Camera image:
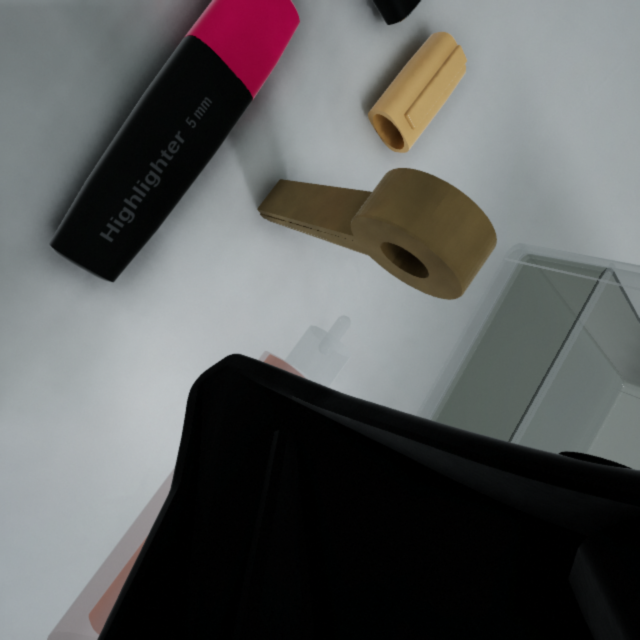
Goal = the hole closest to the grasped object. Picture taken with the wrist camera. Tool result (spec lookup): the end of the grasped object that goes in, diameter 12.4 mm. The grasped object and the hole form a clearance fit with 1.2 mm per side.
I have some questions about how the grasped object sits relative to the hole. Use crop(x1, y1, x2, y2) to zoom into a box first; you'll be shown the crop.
crop(270, 160, 480, 370)
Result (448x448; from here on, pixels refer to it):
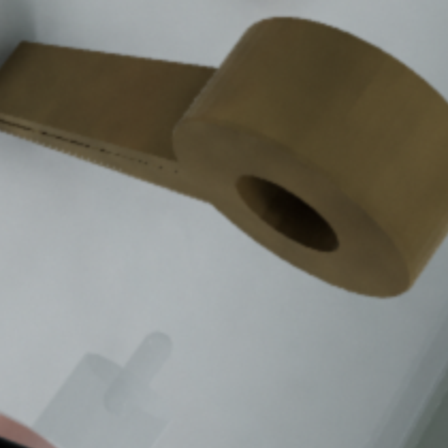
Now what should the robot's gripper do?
Swing the grasped object's back end 8° away from the viewer, pivoting on its leading end. Shift the grasped object 0.33 cm to the right and 0.36 cm away from the viewer. Then guide it straight in.
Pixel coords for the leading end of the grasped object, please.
[166, 334]
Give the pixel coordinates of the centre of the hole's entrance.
[286, 214]
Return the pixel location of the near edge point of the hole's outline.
[299, 197]
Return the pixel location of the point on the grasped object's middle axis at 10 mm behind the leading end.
[116, 402]
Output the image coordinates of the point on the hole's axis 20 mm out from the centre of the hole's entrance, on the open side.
[192, 346]
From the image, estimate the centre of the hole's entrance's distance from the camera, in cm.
12.4 cm
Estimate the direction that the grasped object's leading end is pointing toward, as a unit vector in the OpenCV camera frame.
[0.58, -0.77, 0.26]
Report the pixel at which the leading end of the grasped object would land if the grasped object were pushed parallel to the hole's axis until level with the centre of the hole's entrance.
[269, 190]
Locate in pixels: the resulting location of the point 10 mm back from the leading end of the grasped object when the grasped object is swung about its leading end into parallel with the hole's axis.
[116, 404]
